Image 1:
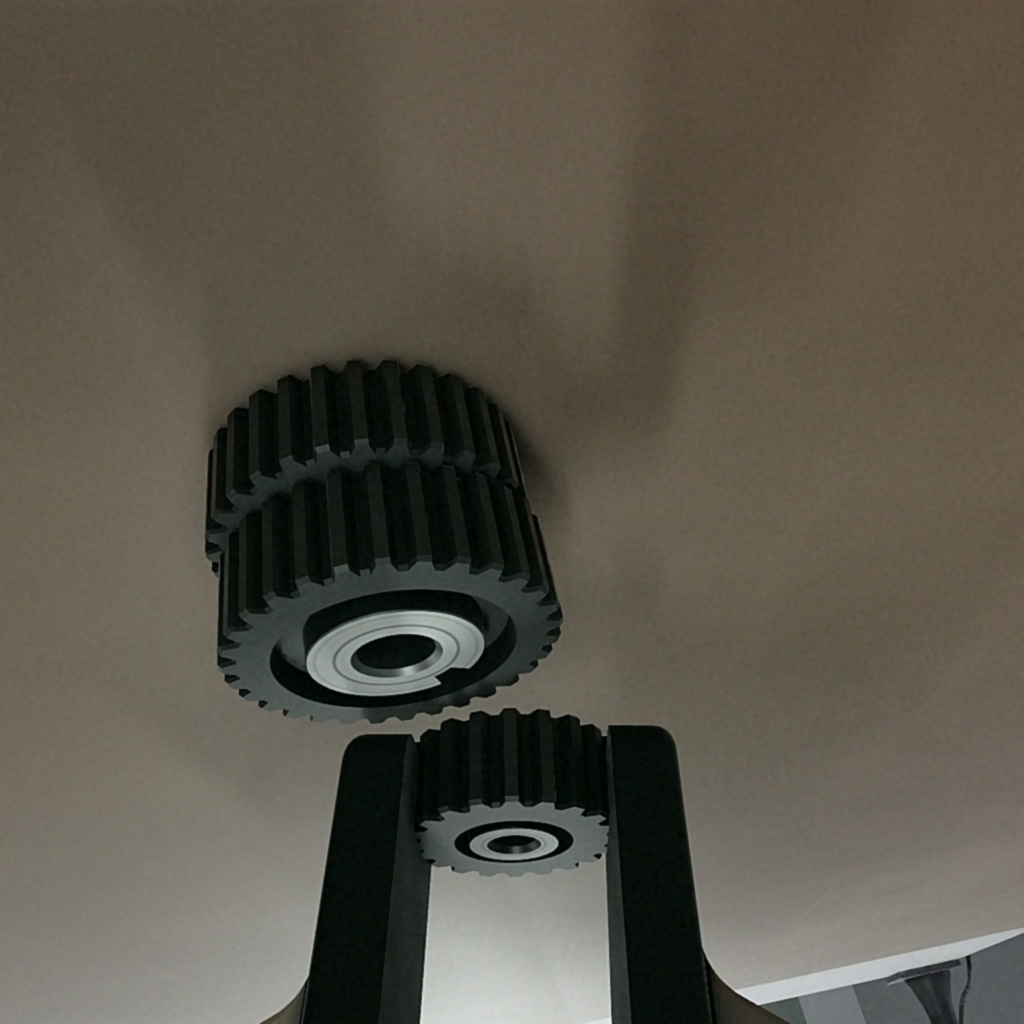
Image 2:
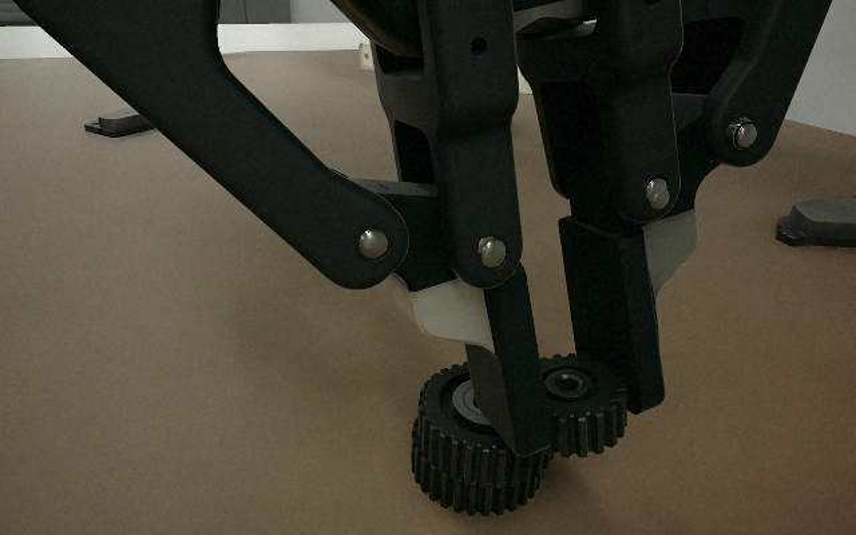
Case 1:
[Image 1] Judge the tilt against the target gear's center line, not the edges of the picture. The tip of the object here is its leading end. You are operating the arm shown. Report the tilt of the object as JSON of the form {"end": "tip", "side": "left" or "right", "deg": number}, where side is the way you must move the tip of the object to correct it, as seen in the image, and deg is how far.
{"end": "tip", "side": "left", "deg": 9}
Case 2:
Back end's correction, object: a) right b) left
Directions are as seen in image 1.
a
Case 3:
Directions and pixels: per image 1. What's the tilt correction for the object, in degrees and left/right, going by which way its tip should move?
9° left
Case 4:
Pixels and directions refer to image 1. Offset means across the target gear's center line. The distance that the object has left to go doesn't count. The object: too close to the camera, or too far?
Too far
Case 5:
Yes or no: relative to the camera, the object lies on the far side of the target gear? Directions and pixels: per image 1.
Yes
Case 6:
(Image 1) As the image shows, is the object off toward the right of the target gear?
Yes
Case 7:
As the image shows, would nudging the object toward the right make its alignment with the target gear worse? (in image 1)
Yes
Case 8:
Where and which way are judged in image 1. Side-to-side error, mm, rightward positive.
10.0 mm
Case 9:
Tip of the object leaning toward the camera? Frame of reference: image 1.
No
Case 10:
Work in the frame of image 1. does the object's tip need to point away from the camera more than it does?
no
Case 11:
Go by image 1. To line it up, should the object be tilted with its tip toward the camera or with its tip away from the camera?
Tilt it 5° with its tip toward the camera.
